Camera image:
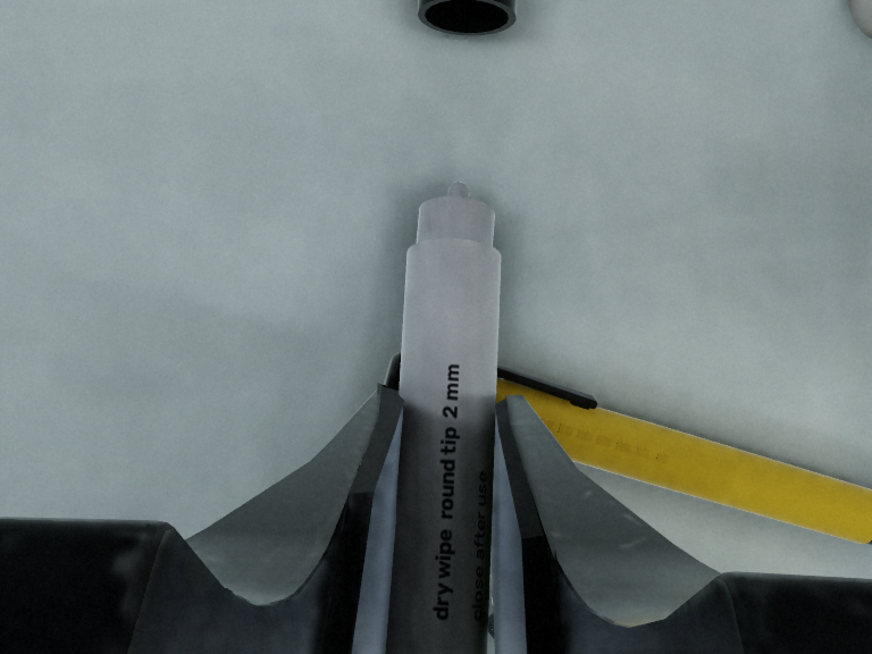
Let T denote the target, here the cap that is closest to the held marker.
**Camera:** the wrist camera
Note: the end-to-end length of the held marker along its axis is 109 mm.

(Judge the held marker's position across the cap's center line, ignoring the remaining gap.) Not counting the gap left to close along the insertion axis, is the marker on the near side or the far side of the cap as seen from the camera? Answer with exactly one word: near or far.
far

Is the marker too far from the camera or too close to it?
Too far from the camera, by 3 mm.

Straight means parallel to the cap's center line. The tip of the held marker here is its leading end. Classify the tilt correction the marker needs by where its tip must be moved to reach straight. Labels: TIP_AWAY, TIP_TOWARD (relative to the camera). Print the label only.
TIP_TOWARD

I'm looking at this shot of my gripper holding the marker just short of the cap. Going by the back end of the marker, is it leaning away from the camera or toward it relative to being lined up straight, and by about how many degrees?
Toward the camera, 12°

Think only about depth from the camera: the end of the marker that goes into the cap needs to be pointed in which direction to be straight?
Toward the camera
